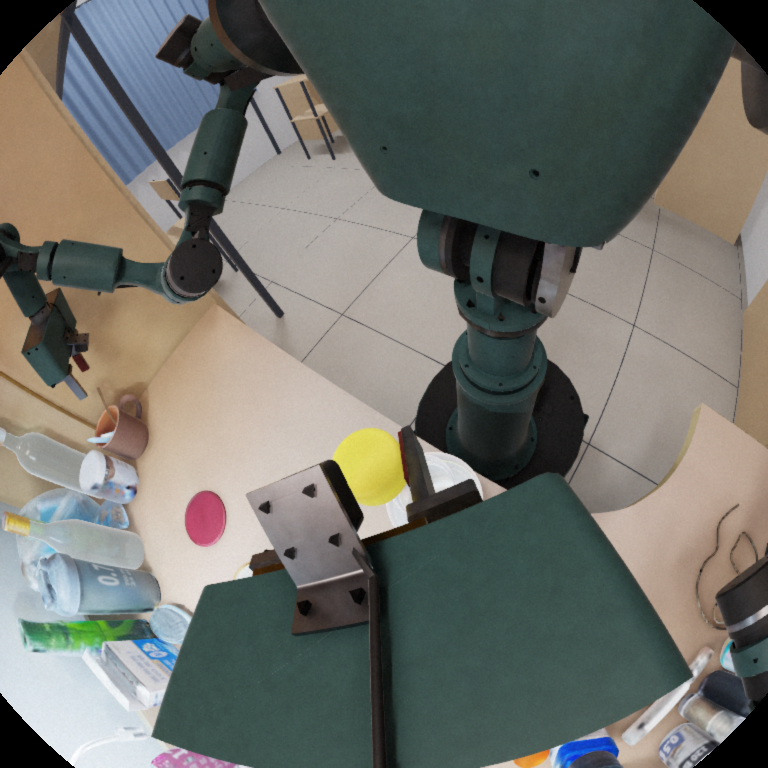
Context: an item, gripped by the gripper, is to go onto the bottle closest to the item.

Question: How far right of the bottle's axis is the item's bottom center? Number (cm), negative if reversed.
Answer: -2.40
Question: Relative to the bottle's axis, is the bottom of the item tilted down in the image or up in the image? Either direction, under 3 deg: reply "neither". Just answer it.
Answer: down
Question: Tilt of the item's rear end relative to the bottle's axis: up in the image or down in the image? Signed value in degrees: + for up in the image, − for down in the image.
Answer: 6
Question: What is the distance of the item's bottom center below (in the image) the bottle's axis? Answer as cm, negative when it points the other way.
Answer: -0.73
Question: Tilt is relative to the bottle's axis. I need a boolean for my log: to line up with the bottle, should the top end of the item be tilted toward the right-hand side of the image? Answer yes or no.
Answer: yes
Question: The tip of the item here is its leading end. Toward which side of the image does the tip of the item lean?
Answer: Right
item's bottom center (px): [375, 471]
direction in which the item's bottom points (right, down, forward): [0.36, 0.53, 0.77]
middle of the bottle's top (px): [422, 485]
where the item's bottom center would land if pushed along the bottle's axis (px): [381, 475]
